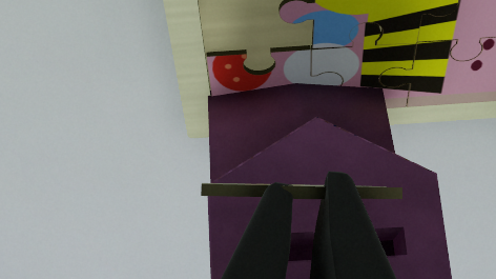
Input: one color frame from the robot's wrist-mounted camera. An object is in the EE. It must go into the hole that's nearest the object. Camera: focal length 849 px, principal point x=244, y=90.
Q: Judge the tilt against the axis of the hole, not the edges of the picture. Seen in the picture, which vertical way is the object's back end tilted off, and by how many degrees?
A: Down, 15.9°

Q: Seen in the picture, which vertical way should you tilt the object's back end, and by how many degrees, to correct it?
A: Up, 15.9°

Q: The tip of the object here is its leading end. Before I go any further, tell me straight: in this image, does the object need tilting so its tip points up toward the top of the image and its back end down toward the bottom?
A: No

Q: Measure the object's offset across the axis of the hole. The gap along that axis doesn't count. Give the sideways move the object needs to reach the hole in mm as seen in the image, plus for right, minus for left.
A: +12.0 mm

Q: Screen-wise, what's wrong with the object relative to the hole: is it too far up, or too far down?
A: It's too far up on the screen.

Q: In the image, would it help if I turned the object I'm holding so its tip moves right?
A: Yes

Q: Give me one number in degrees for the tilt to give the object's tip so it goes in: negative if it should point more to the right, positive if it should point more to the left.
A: -1.6°

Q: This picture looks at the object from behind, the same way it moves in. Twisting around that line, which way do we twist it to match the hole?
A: Counterclockwise.

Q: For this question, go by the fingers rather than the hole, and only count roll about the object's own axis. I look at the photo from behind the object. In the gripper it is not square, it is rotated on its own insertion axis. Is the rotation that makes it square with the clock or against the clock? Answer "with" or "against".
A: with

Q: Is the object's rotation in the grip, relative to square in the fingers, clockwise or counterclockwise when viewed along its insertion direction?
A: Counterclockwise
